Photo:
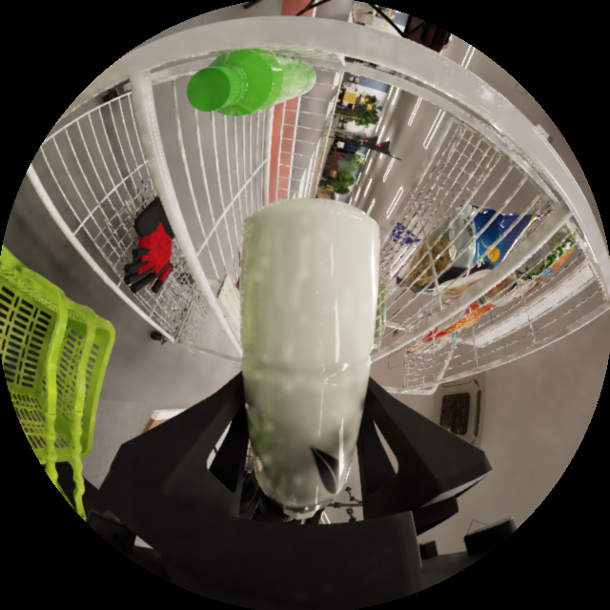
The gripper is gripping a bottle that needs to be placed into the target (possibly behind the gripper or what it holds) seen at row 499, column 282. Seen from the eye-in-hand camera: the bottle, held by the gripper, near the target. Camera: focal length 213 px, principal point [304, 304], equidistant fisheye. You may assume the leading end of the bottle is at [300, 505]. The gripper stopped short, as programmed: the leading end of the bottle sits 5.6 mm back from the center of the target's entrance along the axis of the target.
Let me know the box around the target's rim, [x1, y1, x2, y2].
[263, 485, 301, 514]

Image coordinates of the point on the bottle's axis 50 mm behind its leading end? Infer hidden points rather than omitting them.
[301, 466]

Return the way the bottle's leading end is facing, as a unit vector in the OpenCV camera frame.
[-0.03, 0.99, 0.13]

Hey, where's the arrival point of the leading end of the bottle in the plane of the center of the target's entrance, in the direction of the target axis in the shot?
[298, 508]

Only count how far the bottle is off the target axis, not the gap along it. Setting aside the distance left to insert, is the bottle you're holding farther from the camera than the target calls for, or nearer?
Nearer

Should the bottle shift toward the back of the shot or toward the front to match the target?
Toward the back

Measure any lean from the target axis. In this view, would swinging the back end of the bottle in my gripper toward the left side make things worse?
Yes
